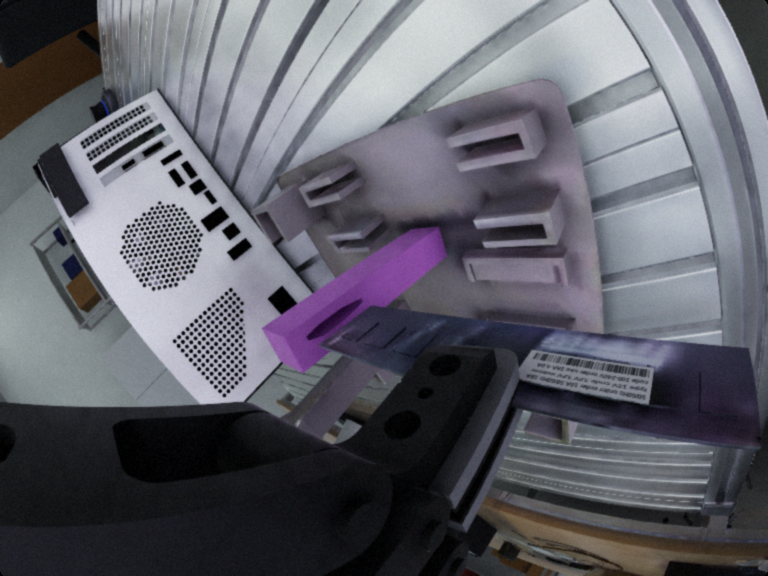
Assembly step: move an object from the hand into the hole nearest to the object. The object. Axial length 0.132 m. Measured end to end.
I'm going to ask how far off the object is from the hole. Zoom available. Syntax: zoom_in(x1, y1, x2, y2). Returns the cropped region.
zoom_in(210, 146, 640, 576)
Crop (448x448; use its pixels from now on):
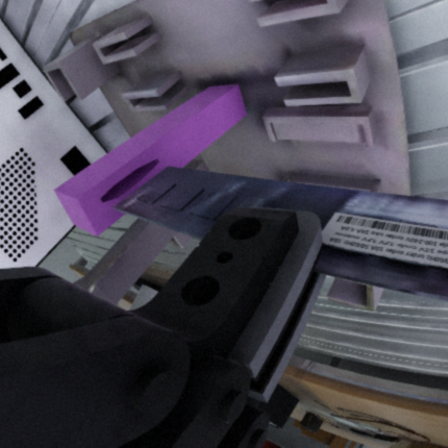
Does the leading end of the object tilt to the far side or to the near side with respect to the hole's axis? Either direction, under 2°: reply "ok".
ok
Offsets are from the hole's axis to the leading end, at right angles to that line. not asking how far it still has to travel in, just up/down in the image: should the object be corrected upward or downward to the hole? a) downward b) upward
b
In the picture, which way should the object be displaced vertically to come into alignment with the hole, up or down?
Up
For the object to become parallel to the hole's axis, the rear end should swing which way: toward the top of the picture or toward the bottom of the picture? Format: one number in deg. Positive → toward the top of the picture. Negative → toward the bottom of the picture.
0
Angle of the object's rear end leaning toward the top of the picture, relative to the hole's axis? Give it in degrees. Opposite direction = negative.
0
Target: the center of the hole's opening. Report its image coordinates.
(131, 179)
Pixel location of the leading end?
(142, 186)
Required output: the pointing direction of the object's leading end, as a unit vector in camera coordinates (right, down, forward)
[-0.69, -0.06, 0.72]
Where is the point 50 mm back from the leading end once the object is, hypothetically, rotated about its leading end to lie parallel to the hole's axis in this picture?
(252, 210)
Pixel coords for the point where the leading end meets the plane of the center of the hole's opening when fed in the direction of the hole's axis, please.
(130, 184)
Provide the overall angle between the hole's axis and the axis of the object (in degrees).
0°
